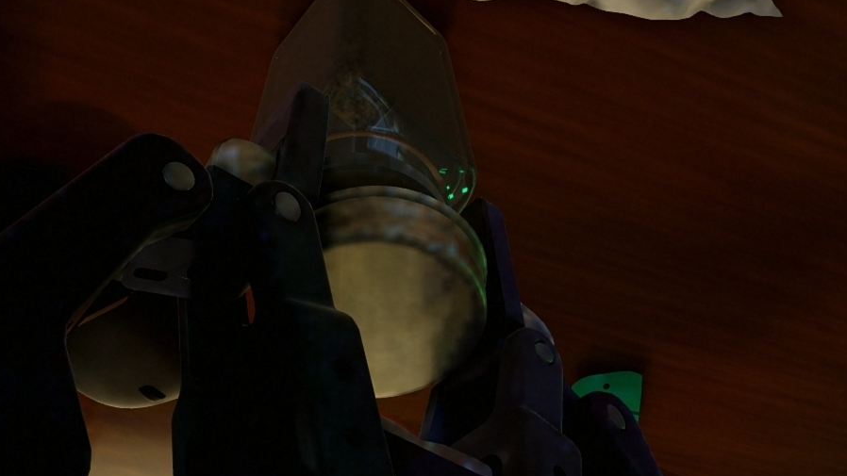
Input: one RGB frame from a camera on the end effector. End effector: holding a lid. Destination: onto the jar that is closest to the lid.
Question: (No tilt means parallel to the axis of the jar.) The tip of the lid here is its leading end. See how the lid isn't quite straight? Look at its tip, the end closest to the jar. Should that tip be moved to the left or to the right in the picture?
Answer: Left
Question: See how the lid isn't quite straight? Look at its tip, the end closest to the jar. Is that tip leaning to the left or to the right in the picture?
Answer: Right
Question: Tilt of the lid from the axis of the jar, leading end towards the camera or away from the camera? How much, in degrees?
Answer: Towards, 4.8°
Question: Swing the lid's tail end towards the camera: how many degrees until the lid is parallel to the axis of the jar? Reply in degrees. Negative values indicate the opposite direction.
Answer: +4.8
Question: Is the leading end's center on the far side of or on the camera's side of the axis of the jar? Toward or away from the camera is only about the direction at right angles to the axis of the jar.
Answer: Far side
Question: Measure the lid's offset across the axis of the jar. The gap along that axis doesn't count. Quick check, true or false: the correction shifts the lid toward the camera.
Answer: True
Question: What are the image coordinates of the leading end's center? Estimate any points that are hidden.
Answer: (373, 279)
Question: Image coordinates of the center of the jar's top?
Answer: (353, 257)
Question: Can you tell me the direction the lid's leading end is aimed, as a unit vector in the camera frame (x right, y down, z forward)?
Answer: [0.02, -0.63, 0.78]
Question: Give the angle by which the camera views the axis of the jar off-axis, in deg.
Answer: 39.2°
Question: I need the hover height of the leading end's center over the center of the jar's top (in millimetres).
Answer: 4.9 mm
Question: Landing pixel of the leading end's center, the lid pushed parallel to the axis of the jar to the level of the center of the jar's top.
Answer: (371, 263)
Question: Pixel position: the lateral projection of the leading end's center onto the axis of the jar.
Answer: (354, 273)
